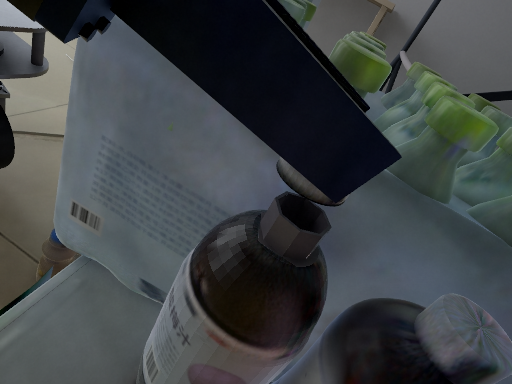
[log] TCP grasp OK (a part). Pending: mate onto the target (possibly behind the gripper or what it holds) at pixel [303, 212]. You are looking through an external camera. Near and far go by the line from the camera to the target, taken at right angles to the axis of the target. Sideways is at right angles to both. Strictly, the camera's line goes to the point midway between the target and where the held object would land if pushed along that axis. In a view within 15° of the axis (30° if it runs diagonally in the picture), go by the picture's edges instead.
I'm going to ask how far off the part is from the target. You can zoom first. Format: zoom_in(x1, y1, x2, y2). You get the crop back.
zoom_in(220, 120, 370, 270)
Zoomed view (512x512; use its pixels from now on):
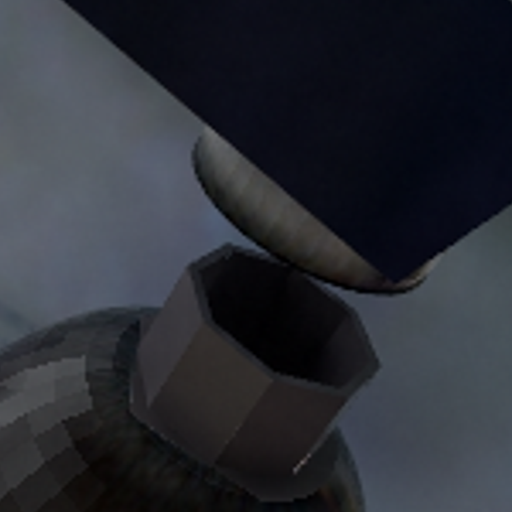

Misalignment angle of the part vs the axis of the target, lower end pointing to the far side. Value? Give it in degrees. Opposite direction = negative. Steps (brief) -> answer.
If it were straight, the part would be seen about 65° from end-on
It's seen about 64° from end-on
Its upper end leans 65 - 64 = 1° to the near side, so its lower end points to the far side
So: 1

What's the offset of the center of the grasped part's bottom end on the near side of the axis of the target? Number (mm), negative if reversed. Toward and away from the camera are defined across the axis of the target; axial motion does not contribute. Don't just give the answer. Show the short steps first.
Lower end at (311, 204), target at (284, 316)
Gap along the axis ≈ 11.6 mm
Pushed straight on, it lands at (266, 274)
Its miss has a component of 24.3 px to the far side
Scale that way ≈ 4.04 px/mm
Offset = 24.3 / 4.04 = 6.0 mm
So: -6.0

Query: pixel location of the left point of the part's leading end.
(200, 136)

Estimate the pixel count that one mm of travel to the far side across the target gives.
4.2

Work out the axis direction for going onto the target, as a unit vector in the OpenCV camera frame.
[-0.41, 0.74, 0.53]

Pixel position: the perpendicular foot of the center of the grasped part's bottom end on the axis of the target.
(333, 245)
